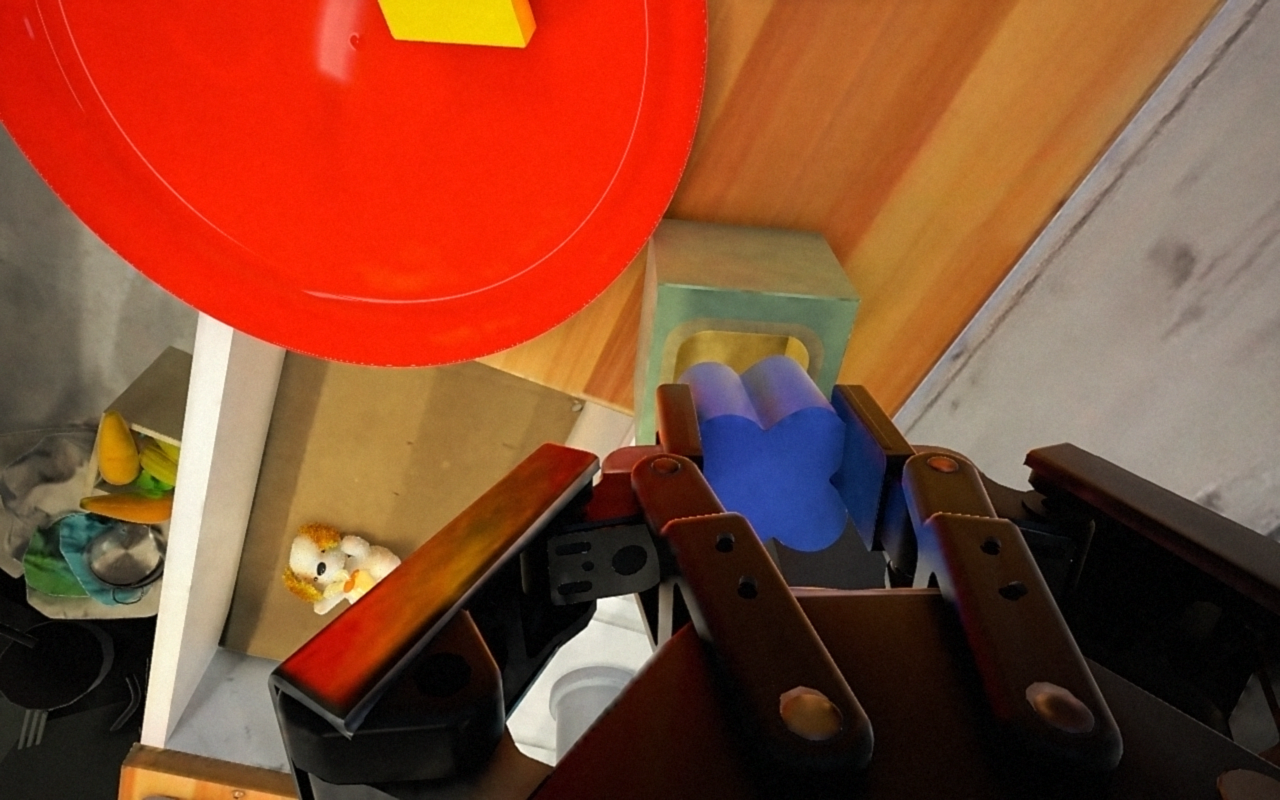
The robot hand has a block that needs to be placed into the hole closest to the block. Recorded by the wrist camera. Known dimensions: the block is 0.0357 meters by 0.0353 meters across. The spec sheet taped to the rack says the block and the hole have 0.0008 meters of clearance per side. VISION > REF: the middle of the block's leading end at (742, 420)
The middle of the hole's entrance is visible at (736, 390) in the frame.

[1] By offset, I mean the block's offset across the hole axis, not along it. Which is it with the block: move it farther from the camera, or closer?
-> Move it closer to the camera, 2.2 mm.
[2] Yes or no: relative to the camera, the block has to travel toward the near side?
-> Yes
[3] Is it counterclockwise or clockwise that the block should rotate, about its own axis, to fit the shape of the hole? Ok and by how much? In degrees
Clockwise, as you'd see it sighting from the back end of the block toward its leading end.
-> 10 degrees clockwise
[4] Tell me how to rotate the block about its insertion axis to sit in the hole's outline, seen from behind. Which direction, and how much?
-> Clockwise, 10 degrees
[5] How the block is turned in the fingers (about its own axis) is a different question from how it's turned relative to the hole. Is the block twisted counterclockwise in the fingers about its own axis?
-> yes
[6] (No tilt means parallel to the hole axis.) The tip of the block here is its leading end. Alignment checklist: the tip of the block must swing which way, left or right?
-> right
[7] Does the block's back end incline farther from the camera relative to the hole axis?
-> no
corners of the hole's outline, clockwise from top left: (680, 327), (815, 338), (786, 446), (664, 437)
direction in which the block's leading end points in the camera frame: [-0.02, -0.34, 0.94]
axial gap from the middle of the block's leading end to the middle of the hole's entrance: 11.6 mm
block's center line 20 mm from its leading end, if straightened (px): (753, 467)
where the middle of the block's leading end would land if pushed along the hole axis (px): (737, 396)
